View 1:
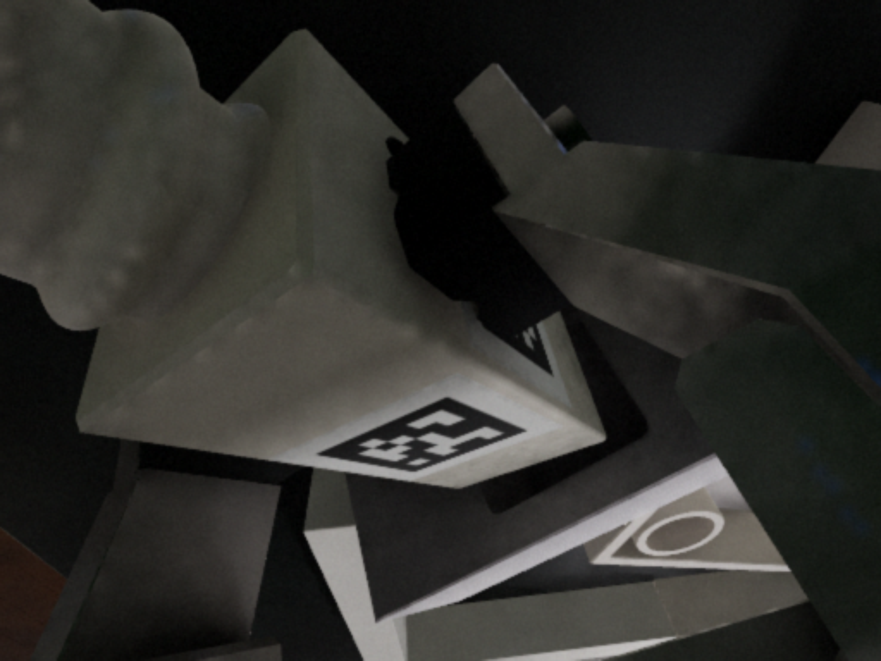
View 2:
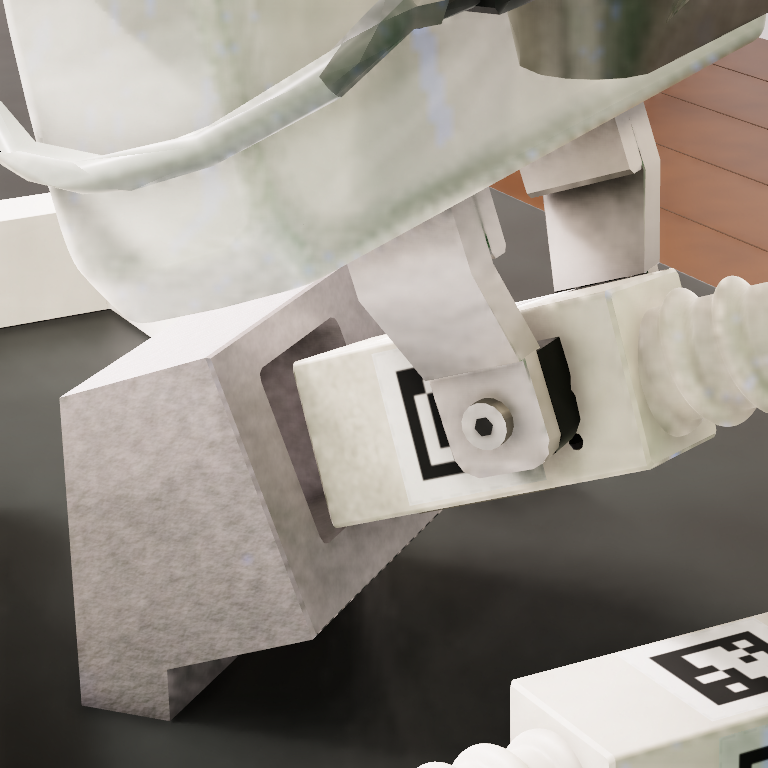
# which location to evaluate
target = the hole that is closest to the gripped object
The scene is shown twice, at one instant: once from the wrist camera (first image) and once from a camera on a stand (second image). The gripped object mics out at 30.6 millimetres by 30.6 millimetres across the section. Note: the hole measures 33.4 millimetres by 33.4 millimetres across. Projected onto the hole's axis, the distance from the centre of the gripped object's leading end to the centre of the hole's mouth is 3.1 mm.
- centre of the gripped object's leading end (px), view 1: (506, 390)
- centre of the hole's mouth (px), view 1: (526, 396)
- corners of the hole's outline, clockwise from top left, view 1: (437, 372), (557, 284), (653, 431), (492, 518)
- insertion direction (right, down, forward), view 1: [0.60, 0.30, 0.74]
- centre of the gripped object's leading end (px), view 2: (352, 430)
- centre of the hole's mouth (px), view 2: (329, 427)
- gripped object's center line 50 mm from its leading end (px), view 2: (599, 379)
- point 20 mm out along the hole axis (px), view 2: (426, 403)
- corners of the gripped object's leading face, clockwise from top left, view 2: (288, 363), (372, 337), (412, 494), (331, 529)
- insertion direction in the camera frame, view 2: [-0.86, 0.22, 0.46]
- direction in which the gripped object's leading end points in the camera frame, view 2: [-0.84, 0.19, 0.51]
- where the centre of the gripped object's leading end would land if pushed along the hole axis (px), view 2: (337, 434)
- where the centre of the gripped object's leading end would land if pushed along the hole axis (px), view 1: (514, 393)

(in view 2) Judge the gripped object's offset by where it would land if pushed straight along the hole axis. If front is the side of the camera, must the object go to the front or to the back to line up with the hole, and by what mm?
To the front, 2.3 mm.

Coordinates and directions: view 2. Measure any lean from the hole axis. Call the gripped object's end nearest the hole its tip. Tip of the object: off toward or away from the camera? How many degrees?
Away, 3°

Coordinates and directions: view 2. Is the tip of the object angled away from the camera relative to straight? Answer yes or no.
yes

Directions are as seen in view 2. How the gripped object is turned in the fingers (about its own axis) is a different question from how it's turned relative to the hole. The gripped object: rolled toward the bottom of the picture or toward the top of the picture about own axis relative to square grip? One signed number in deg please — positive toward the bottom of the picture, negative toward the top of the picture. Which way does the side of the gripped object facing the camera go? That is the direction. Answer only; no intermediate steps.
-8

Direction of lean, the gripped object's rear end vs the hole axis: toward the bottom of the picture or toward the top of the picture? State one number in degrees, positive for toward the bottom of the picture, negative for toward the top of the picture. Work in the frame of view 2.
+2

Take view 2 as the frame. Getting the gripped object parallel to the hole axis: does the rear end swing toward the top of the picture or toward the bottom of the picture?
up

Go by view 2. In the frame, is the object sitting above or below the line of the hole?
Below

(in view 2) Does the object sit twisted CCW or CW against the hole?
It sits twisted 10° CW.

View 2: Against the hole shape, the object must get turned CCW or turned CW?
CCW
